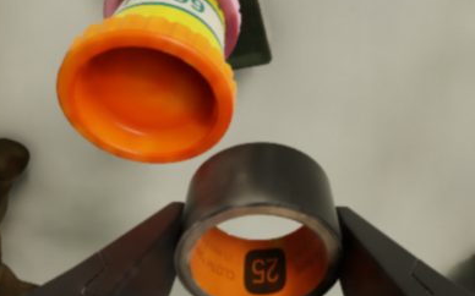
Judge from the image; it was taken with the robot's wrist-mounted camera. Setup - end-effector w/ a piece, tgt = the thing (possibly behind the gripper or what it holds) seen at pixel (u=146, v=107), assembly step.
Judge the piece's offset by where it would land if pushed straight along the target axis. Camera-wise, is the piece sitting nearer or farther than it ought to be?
farther
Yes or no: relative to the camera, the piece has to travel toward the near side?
Yes
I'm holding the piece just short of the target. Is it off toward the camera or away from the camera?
It's off away from the camera.
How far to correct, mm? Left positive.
38 mm
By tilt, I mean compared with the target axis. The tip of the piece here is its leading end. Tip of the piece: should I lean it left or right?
Left.
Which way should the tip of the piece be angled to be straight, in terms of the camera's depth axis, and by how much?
Toward the camera, 9°
